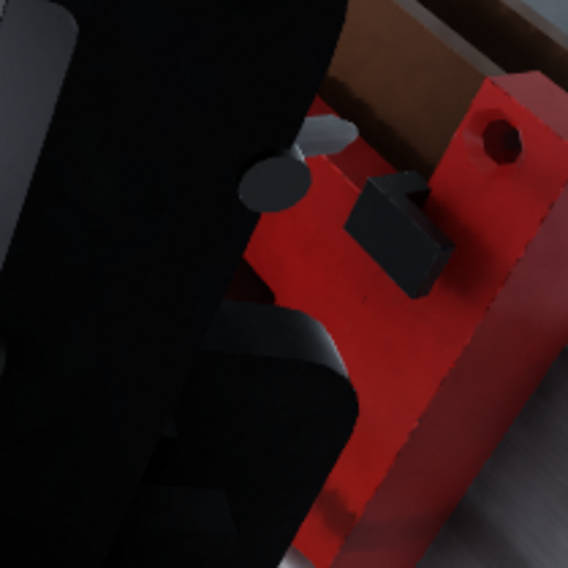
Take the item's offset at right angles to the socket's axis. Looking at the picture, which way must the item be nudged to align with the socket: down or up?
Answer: Down
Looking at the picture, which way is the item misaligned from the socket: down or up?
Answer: Up
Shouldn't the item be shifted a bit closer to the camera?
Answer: Yes
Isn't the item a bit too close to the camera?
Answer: No
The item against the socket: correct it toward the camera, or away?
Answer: toward the camera
